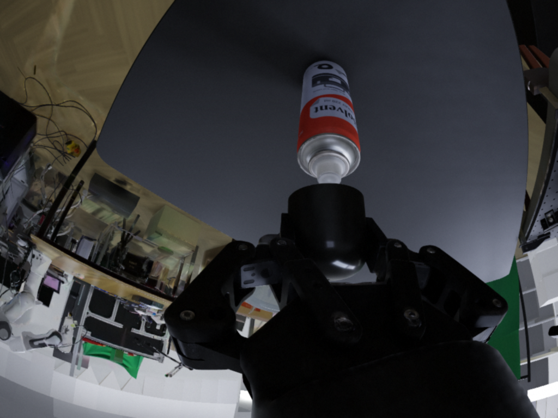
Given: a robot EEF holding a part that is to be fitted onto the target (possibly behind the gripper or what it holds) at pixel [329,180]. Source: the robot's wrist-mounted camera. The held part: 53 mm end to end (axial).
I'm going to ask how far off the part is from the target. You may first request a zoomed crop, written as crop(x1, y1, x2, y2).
crop(240, 110, 430, 300)
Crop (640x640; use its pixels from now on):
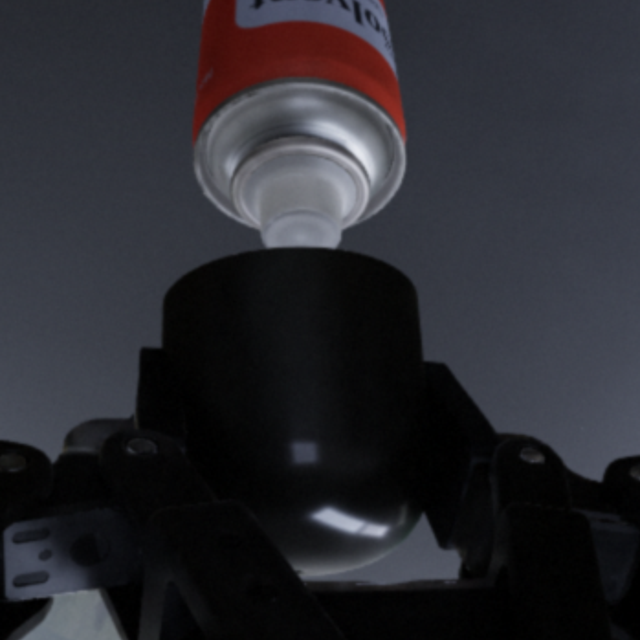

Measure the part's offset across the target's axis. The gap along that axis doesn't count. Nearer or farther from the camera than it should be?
nearer

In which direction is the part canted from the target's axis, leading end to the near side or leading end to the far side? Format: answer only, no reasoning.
near side

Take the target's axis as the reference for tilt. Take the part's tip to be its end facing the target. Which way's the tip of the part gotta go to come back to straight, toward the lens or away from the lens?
Away

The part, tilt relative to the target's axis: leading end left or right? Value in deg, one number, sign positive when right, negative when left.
-2.3
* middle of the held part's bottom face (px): (290, 308)
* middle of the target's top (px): (301, 238)
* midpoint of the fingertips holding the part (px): (287, 391)
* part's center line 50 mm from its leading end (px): (295, 555)
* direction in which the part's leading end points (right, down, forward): [0.04, -0.92, 0.40]
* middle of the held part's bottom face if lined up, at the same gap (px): (301, 313)
